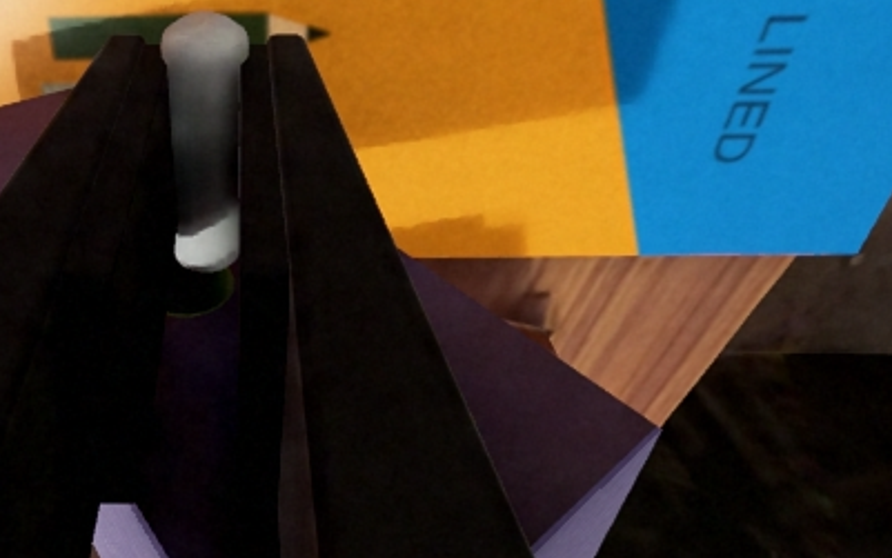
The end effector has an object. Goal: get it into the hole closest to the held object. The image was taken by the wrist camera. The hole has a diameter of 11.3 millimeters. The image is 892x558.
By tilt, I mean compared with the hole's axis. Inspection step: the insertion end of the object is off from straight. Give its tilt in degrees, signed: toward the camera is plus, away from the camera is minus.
-2°

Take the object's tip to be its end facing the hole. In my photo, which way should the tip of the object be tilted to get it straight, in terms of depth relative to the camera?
Toward the camera

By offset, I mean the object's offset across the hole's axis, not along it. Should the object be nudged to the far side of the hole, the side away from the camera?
No

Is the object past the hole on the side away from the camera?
Yes

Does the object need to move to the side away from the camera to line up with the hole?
No

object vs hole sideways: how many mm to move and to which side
2.7 mm, left

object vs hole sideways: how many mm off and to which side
2.7 mm, right
